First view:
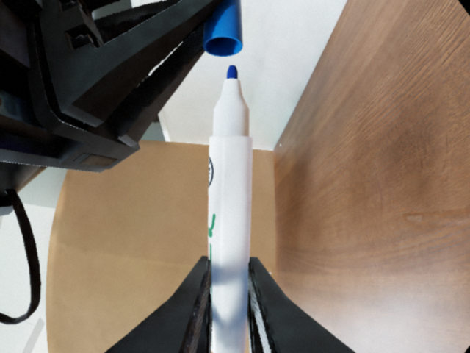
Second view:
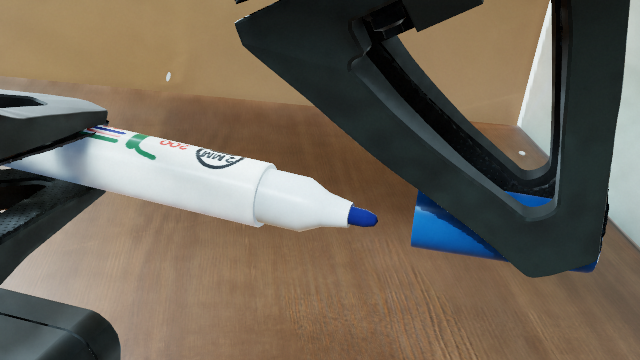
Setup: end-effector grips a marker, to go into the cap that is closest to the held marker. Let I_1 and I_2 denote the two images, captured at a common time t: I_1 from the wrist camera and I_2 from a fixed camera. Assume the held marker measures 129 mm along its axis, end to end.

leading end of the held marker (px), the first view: (232, 64)
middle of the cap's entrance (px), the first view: (222, 46)
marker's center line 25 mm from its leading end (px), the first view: (231, 130)
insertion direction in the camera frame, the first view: [-0.01, -1.00, 0.04]
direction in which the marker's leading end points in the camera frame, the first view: [0.02, -1.00, -0.08]
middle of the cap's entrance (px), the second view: (415, 212)
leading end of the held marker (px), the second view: (378, 221)
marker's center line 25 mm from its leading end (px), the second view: (275, 197)
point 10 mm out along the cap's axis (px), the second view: (371, 205)
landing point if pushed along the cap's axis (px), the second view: (414, 227)
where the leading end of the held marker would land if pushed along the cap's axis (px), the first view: (232, 47)
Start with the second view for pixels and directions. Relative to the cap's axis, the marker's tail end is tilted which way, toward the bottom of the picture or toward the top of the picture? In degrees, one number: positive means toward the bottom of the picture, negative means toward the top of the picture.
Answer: -4
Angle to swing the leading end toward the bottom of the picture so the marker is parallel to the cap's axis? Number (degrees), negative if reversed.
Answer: -4
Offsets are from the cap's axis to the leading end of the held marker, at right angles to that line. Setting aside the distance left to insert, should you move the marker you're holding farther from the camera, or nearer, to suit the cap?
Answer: Nearer
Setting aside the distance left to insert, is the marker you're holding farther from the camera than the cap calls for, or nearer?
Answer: Farther
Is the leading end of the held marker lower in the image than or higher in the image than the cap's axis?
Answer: lower
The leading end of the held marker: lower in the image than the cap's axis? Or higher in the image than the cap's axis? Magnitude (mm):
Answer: lower, 3.3 mm
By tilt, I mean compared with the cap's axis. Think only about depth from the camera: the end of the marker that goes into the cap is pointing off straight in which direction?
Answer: Toward the camera
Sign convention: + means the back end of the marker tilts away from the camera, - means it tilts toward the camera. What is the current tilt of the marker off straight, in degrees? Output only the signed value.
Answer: +6
